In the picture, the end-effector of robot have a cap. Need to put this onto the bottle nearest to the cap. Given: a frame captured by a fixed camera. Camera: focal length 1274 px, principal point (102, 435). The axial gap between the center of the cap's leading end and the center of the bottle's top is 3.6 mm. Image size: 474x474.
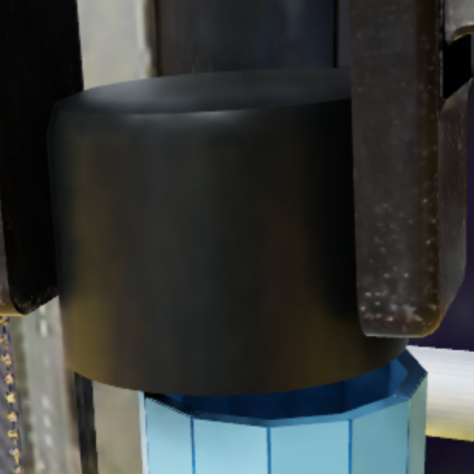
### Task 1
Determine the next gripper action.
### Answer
Swing the cap's tail end 3° closer to the camera, pivoting on its lower end. Shift the cap 5.0 mm right. Then guide it straight on.
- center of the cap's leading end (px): (233, 343)
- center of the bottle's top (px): (279, 370)
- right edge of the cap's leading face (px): (407, 336)
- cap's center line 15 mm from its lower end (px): (227, 207)
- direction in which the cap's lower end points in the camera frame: [0.07, 0.94, 0.33]
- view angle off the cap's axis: 74°
